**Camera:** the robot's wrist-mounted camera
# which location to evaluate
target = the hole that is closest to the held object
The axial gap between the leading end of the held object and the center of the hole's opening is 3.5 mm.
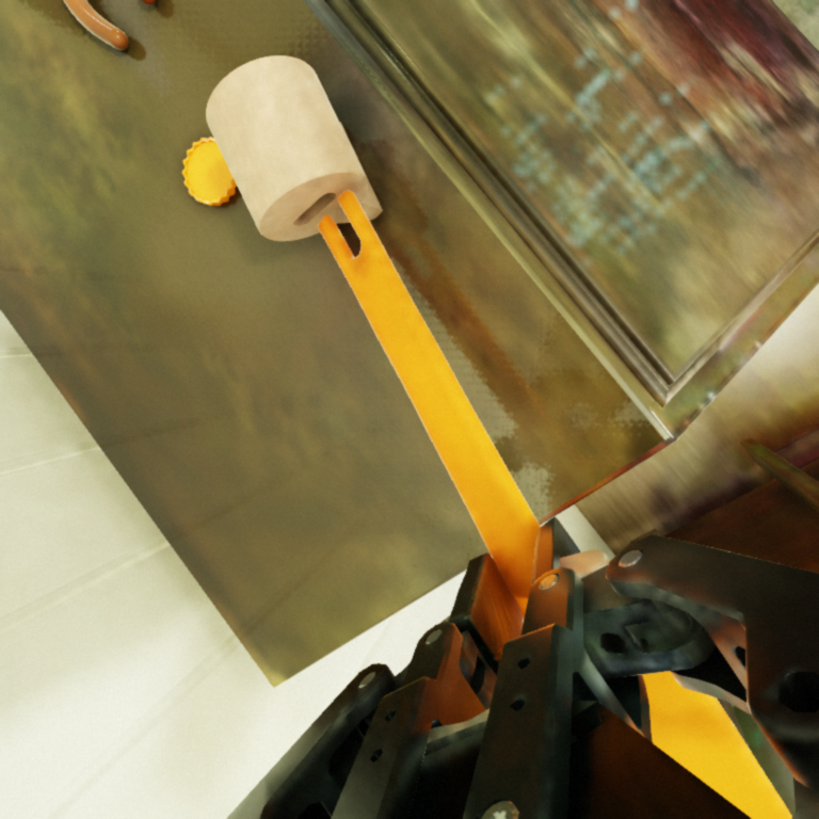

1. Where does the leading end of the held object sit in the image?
(334, 207)
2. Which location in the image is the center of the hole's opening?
(314, 209)
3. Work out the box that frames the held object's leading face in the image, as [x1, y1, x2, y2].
[316, 187, 351, 226]
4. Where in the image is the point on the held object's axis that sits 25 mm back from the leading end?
(361, 256)
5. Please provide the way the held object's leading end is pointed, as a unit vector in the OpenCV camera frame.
[-0.45, -0.85, 0.25]
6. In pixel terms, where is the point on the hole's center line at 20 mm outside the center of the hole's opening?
(336, 254)
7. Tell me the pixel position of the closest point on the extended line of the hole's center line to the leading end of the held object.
(318, 217)
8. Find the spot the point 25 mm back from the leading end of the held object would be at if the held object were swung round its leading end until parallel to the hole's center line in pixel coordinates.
(361, 264)
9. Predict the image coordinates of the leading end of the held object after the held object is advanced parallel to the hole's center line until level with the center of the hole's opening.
(330, 199)
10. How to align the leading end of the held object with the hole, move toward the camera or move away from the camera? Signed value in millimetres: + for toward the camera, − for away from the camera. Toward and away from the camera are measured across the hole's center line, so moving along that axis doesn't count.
-1.9
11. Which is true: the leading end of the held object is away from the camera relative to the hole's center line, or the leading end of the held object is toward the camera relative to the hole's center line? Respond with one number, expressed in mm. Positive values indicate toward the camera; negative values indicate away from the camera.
+1.9
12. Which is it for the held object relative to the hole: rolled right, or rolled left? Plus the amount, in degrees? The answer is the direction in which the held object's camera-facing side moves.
0°
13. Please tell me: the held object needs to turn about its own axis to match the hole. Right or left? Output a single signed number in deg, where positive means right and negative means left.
0
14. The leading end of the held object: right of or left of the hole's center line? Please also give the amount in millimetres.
7.3 mm right
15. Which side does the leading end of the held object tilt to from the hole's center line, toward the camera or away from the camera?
Away
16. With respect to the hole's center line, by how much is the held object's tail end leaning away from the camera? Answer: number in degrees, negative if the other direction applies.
-15
